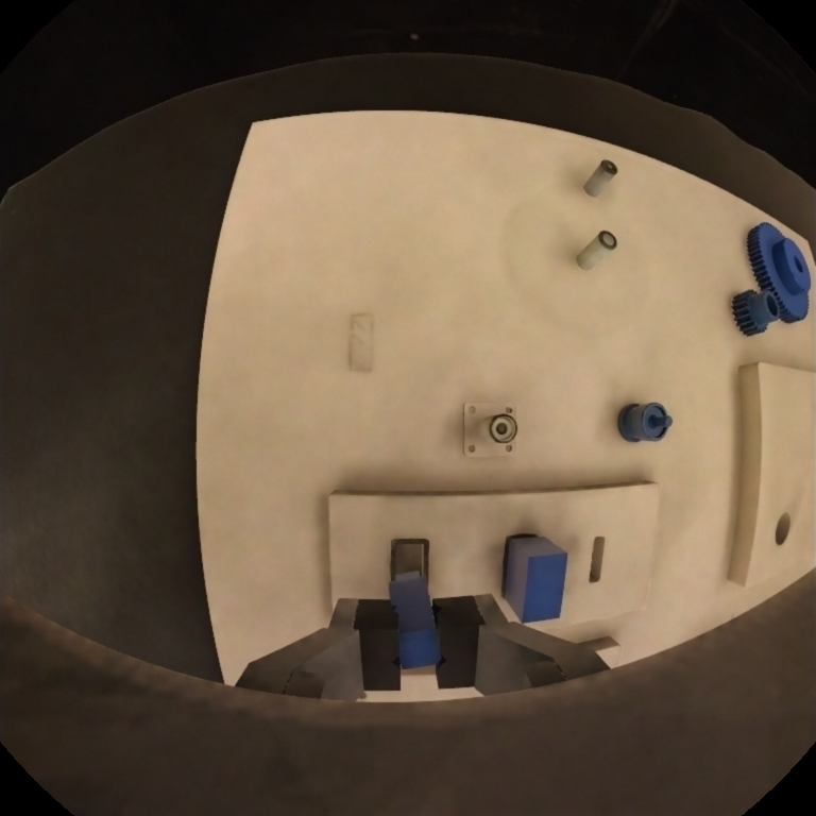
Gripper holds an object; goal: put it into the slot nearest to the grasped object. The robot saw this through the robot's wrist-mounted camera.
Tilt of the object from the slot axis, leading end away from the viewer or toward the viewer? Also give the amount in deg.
2° away
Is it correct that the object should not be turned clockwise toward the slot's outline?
No
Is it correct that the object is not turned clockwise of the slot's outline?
Yes
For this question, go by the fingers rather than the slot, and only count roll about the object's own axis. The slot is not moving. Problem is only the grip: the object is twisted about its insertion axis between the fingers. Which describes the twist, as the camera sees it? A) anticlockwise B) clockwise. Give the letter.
A
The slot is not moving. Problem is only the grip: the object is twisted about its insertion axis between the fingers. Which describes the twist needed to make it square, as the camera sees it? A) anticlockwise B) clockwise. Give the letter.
B
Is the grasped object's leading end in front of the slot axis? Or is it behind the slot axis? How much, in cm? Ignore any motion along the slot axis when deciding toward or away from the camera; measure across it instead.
0.38 cm behind
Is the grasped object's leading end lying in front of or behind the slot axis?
Behind
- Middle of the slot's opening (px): (409, 574)
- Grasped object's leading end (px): (413, 601)
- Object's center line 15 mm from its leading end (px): (415, 625)
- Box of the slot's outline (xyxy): [395, 543, 424, 603]
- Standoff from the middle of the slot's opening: 1.17 cm
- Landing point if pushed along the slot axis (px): (411, 585)
